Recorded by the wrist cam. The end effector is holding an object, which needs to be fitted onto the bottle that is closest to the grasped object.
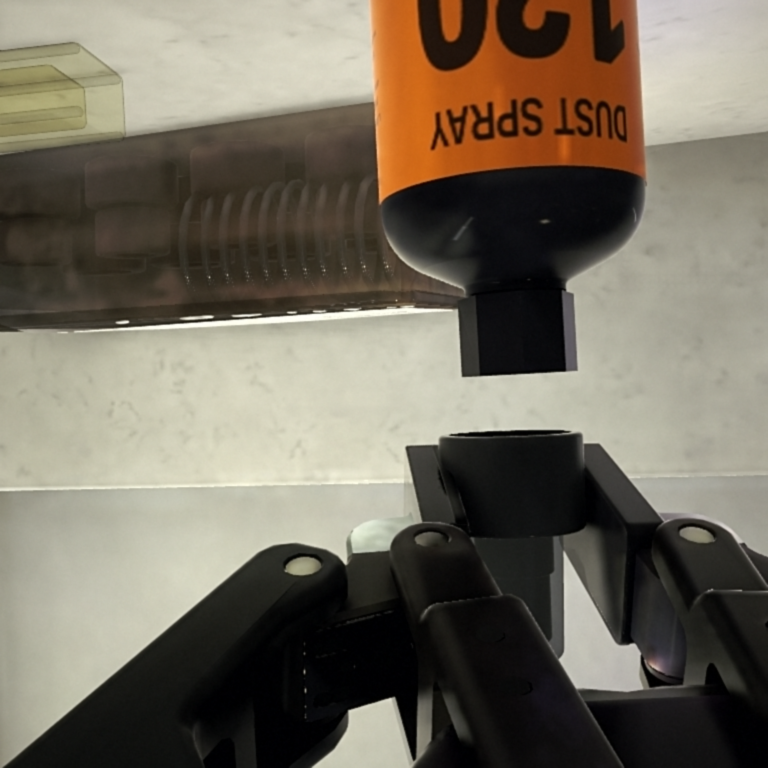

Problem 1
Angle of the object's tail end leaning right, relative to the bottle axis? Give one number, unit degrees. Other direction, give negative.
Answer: -1
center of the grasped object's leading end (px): [509, 433]
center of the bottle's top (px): [518, 374]
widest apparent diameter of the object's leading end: 145 px
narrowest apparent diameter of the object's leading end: 7 px
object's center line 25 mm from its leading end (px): [514, 571]
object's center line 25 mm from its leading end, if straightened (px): [517, 570]
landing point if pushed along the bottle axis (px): [506, 374]
